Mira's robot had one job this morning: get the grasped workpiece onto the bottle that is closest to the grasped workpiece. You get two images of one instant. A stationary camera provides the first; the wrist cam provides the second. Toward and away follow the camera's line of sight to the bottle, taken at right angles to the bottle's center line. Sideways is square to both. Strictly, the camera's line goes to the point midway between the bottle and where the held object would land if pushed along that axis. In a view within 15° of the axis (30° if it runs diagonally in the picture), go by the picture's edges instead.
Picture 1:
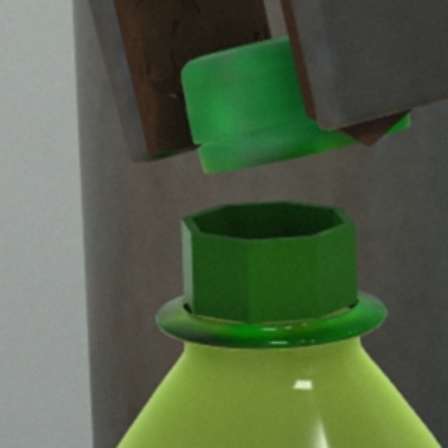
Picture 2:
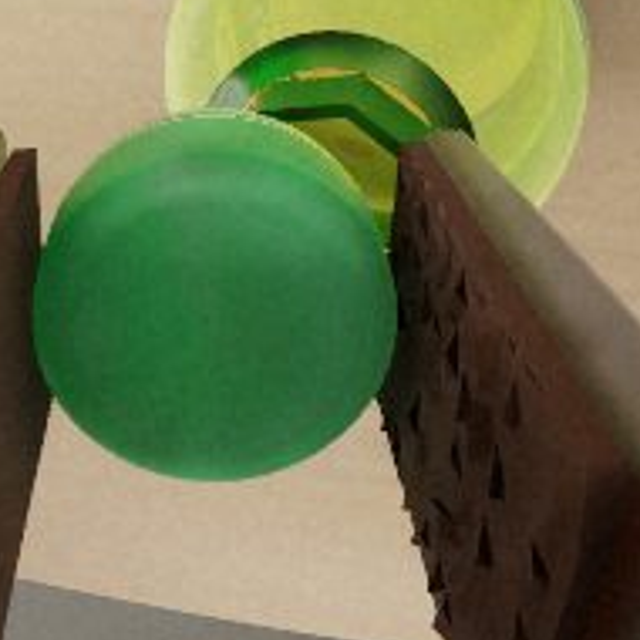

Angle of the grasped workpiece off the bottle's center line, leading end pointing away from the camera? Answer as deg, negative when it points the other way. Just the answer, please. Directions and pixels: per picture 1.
-9.0
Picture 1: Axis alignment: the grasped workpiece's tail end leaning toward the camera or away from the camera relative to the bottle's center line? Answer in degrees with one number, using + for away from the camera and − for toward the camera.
9.0
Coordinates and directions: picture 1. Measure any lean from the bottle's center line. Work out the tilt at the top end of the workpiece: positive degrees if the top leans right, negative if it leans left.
-11.2°
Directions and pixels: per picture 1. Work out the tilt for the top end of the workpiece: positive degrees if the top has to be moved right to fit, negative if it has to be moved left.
+11.2°
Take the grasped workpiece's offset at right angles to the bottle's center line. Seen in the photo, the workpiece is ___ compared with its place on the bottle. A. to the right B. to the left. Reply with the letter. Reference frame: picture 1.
A
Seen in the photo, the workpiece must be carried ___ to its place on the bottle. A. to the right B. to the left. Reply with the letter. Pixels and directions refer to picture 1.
B
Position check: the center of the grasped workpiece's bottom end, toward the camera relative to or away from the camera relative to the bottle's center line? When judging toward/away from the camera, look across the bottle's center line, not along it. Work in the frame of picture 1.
Toward
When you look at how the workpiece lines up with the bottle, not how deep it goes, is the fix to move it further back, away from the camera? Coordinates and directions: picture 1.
Yes
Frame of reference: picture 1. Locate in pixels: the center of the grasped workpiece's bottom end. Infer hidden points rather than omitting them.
[307, 148]
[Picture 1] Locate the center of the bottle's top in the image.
[267, 220]
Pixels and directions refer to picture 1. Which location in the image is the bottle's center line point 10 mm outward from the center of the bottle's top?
[265, 150]
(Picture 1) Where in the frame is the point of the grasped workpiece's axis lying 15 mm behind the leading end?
[282, 41]
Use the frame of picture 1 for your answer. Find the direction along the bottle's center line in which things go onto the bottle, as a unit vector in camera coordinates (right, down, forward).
[0.04, 0.98, 0.21]
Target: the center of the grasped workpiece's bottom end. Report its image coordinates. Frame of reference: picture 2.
[214, 262]
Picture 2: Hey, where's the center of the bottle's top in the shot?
[317, 218]
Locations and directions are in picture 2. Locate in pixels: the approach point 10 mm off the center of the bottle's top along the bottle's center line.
[300, 259]
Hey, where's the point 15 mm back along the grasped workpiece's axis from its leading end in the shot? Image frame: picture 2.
[214, 338]
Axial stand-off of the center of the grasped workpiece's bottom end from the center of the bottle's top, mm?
11.2 mm
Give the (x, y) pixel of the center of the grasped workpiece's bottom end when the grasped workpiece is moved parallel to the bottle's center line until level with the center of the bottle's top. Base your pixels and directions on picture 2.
[240, 216]
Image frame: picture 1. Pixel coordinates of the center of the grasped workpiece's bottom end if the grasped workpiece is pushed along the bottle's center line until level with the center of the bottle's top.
[309, 227]
